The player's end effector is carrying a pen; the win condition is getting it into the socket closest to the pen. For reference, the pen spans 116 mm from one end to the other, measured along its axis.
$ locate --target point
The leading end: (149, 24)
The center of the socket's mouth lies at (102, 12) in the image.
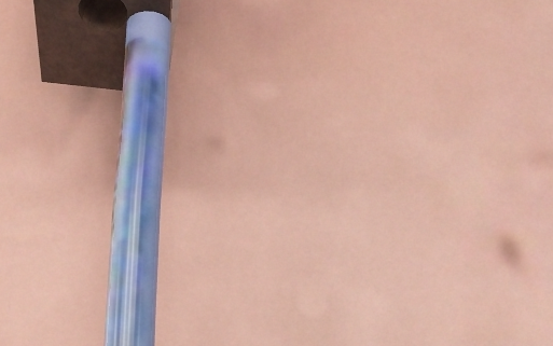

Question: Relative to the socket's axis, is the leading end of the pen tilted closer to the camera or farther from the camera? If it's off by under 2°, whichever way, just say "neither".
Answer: closer
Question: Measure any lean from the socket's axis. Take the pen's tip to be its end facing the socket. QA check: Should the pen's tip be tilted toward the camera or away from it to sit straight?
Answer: The tip should be tilted 13° away from the camera.
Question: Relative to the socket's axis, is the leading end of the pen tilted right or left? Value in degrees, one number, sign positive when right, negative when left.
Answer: -6
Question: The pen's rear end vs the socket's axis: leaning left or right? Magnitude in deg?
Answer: 6° right
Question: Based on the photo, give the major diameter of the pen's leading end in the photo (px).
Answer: 44
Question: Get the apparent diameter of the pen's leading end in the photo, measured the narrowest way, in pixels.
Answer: 27
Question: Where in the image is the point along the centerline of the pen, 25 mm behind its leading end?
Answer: (141, 156)
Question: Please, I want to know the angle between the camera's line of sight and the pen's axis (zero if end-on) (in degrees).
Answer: 54
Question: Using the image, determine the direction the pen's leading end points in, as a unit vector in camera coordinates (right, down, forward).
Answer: [0.04, -0.94, 0.35]
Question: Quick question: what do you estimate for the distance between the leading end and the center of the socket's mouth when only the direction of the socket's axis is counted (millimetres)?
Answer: 1.2
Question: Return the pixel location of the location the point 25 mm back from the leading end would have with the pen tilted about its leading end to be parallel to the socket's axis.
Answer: (129, 134)
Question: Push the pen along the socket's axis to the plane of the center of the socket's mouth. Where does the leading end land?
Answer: (149, 20)
